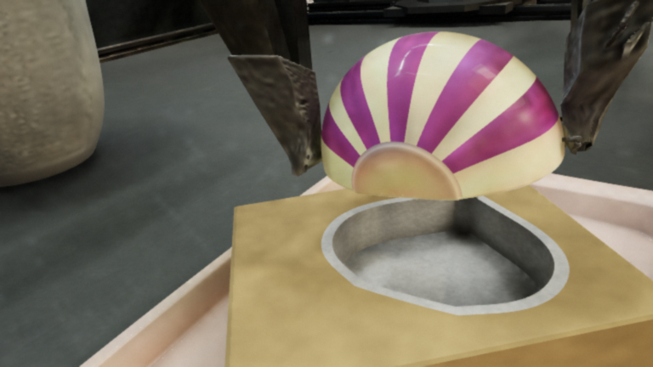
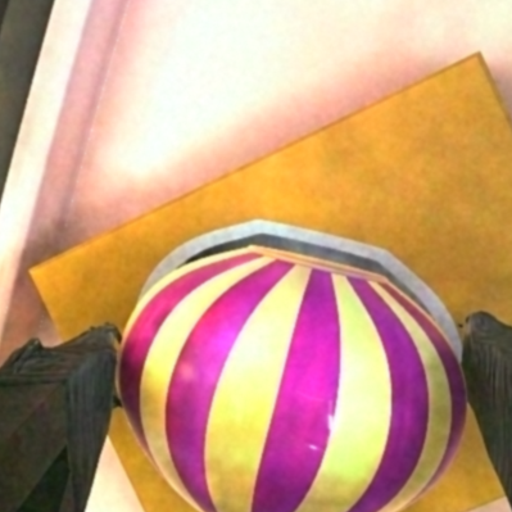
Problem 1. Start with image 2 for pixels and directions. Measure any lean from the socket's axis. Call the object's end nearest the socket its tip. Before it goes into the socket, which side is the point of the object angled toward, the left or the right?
It's angled toward the left.

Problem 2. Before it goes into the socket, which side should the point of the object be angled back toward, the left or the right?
It should be angled back toward the right.

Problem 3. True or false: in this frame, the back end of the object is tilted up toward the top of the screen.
True
